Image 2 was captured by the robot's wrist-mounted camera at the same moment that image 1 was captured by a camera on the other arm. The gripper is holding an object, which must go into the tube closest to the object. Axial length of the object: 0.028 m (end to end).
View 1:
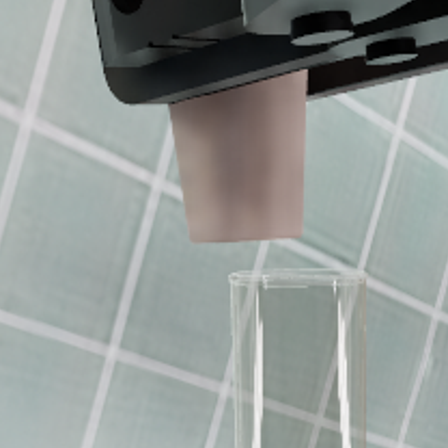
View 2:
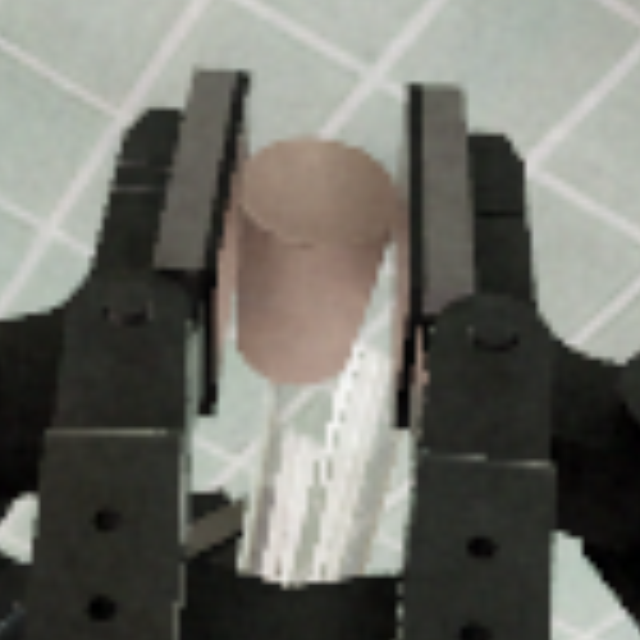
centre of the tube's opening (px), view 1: [298, 273]
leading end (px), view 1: [246, 241]
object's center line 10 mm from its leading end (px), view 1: [241, 164]
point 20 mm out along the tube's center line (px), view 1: [296, 121]
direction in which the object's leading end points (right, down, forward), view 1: [0.06, 0.97, 0.23]
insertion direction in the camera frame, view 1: [0.01, 0.97, 0.25]
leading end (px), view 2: [294, 343]
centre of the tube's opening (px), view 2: [340, 391]
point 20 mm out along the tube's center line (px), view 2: [361, 292]
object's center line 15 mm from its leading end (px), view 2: [307, 263]
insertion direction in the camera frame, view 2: [-0.15, 0.77, 0.62]
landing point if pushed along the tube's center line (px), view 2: [290, 364]
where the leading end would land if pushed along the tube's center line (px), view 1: [247, 274]
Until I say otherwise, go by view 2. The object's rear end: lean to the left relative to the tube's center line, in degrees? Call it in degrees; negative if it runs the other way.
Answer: 1
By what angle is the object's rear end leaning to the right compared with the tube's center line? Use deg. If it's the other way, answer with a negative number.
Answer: -1
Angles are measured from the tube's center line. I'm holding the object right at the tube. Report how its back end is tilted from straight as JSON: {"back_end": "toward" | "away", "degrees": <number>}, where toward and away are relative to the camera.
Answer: {"back_end": "away", "degrees": 3}
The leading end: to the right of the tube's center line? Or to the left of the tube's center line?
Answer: left
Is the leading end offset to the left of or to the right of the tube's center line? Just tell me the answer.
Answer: left
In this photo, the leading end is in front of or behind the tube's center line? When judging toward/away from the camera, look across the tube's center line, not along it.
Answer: behind
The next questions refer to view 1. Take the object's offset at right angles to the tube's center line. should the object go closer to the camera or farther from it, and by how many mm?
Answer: farther from the camera, 3 mm
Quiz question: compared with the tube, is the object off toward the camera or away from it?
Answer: Toward it
